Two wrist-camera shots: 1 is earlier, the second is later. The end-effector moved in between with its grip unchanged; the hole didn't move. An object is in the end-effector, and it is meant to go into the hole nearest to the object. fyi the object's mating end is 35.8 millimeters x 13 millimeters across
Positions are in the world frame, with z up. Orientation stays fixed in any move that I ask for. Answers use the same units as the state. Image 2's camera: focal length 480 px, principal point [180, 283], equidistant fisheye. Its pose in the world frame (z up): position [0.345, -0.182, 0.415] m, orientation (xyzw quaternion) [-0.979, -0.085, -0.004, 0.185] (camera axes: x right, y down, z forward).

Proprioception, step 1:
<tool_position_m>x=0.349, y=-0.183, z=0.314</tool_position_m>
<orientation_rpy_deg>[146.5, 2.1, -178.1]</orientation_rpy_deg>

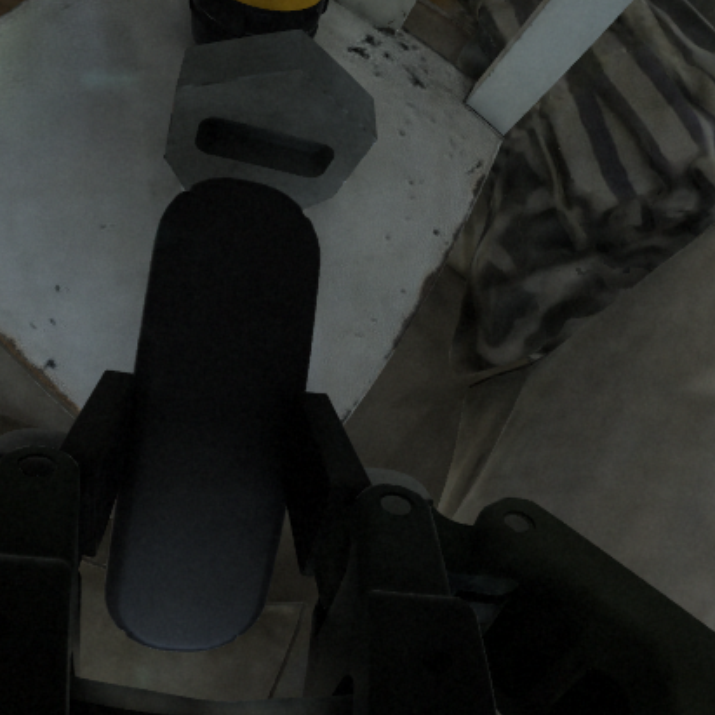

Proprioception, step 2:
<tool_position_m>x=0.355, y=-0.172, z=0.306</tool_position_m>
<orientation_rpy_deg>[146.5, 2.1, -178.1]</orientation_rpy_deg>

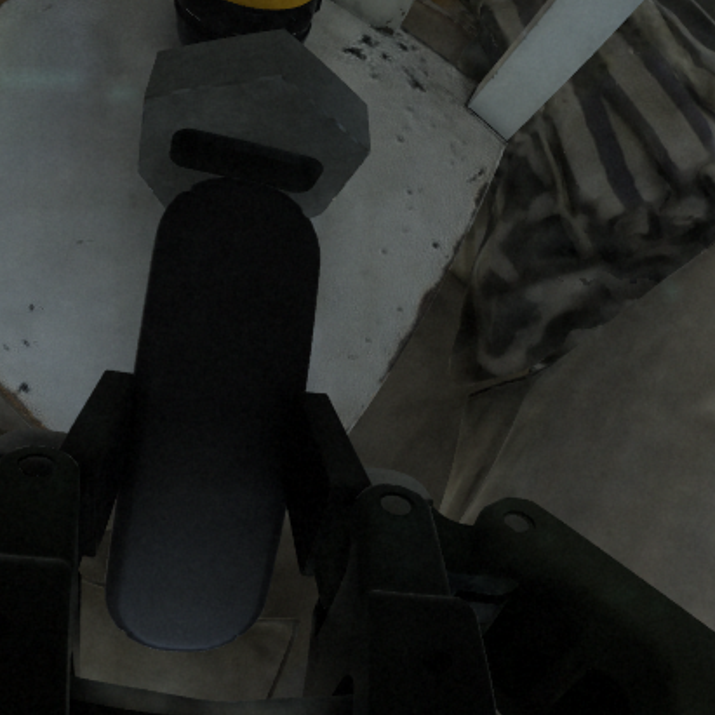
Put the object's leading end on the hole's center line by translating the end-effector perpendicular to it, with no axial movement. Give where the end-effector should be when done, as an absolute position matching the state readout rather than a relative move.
x=0.355, y=-0.172, z=0.300
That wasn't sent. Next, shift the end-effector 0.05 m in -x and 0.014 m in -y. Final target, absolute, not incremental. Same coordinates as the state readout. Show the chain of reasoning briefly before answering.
Now at x=0.355, y=-0.172, z=0.306
Move by x=-0.050, y=-0.014, z=0.000
x: 0.355 - 0.050 = 0.305
y: -0.172 - 0.014 = -0.186
z: 0.306 + 0.000 = 0.306
Answer: x=0.305, y=-0.186, z=0.306
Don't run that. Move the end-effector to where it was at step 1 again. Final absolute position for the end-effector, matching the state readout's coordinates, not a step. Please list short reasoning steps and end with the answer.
Now at x=0.355, y=-0.172, z=0.306
Move by x=-0.006, y=-0.011, z=0.008
x: 0.355 - 0.006 = 0.349
y: -0.172 - 0.011 = -0.183
z: 0.306 + 0.008 = 0.314
Answer: x=0.349, y=-0.183, z=0.314
